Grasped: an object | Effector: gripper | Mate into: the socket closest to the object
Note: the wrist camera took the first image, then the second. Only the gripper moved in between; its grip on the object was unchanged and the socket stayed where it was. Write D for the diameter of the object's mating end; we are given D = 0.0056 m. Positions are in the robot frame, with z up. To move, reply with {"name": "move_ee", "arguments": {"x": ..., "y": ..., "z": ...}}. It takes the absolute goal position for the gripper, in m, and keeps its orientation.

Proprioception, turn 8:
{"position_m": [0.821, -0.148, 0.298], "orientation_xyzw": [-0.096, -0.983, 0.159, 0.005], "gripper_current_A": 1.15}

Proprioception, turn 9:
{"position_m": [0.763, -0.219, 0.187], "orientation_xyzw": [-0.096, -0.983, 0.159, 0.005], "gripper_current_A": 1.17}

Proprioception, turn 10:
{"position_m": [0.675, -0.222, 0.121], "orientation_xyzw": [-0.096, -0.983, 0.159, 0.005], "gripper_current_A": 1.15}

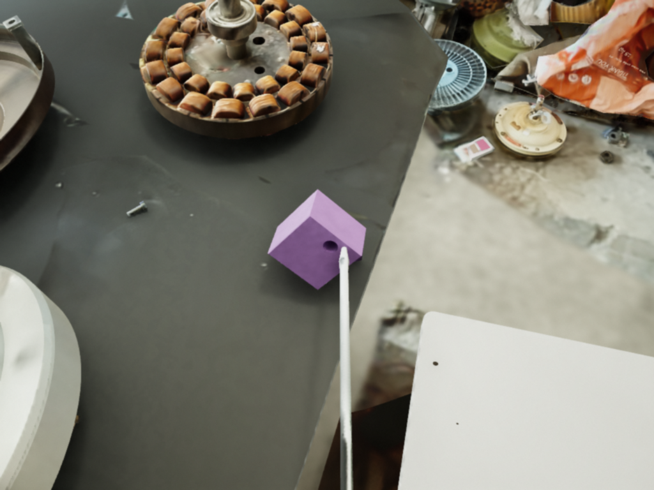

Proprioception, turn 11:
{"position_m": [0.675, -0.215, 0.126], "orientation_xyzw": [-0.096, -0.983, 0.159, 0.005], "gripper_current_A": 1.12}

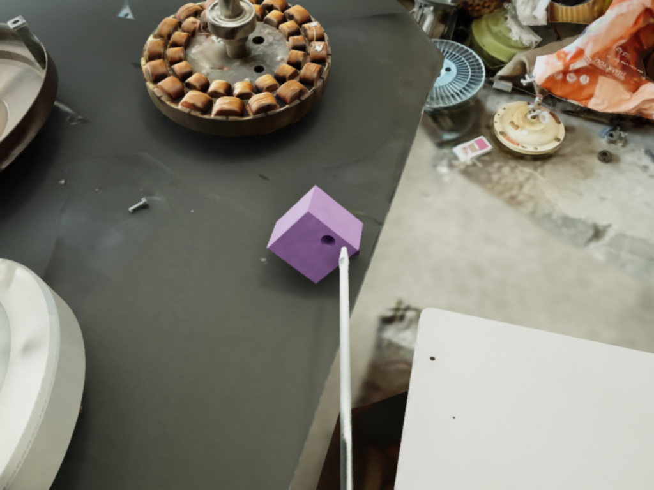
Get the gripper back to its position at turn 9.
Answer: {"name": "move_ee", "arguments": {"x": 0.763, "y": -0.219, "z": 0.187}}

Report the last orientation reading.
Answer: [-0.096, -0.983, 0.159, 0.005]

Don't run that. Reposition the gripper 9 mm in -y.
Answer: {"name": "move_ee", "arguments": {"x": 0.675, "y": -0.224, "z": 0.126}}
